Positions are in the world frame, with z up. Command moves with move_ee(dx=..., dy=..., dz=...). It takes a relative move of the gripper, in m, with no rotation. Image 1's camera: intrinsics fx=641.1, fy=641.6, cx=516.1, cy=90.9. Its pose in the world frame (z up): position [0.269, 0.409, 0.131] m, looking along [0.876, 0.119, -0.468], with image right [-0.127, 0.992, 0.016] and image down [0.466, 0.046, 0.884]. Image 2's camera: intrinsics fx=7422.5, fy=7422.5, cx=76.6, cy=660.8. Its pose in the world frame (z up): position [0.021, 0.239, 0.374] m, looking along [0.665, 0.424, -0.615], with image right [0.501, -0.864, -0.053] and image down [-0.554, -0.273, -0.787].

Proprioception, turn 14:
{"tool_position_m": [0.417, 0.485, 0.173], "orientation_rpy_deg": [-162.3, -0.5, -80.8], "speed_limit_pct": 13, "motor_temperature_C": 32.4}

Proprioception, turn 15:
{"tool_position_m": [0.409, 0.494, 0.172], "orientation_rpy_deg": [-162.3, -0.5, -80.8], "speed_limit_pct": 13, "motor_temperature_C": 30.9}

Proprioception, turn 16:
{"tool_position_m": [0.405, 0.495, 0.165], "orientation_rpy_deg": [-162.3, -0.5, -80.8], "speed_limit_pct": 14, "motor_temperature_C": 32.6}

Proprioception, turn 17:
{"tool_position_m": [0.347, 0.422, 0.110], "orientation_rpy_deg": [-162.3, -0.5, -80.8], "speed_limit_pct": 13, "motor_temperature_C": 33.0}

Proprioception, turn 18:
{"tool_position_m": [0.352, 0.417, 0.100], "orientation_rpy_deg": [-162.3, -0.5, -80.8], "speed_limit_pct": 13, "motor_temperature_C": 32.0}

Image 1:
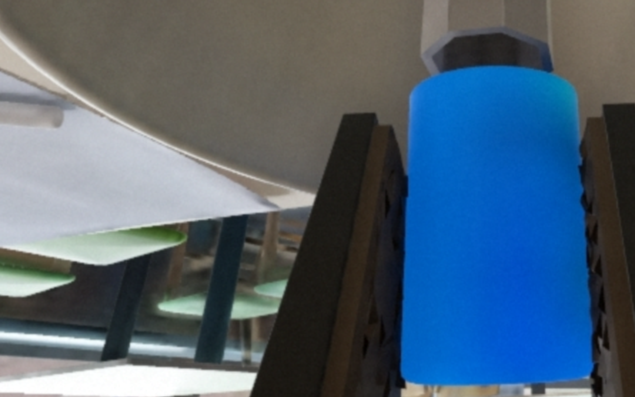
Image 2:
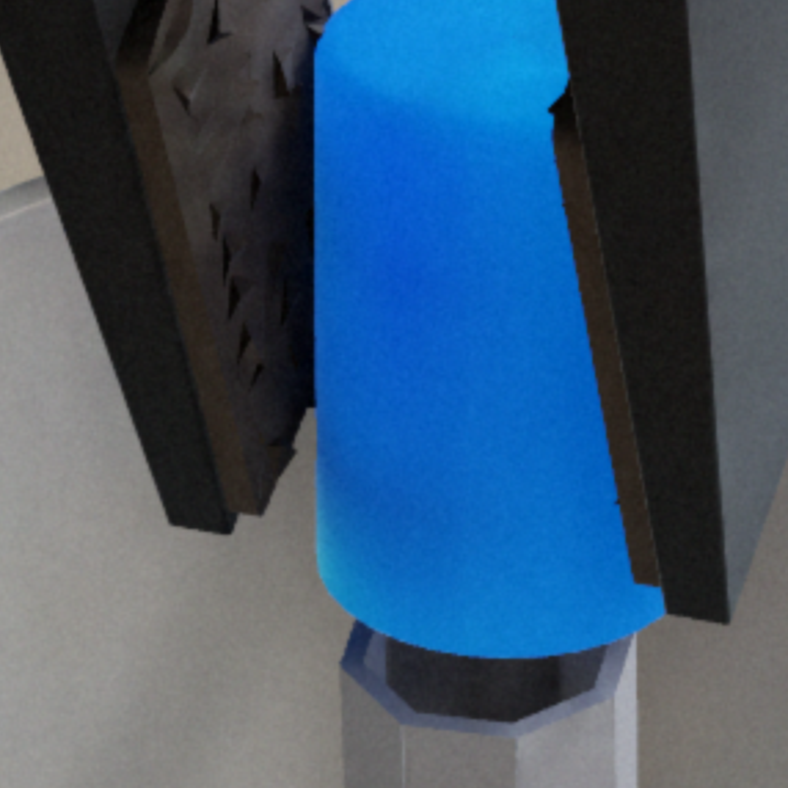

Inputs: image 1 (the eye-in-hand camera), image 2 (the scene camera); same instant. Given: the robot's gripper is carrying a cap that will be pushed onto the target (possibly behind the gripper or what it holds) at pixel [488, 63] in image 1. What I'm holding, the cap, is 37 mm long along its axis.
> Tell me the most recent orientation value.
[-162.3, -0.5, -80.8]

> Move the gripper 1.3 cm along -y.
move_ee(dx=0.000, dy=-0.013, dz=0.000)

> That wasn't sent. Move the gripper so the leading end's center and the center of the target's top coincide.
move_ee(dx=-0.005, dy=-0.001, dz=-0.003)
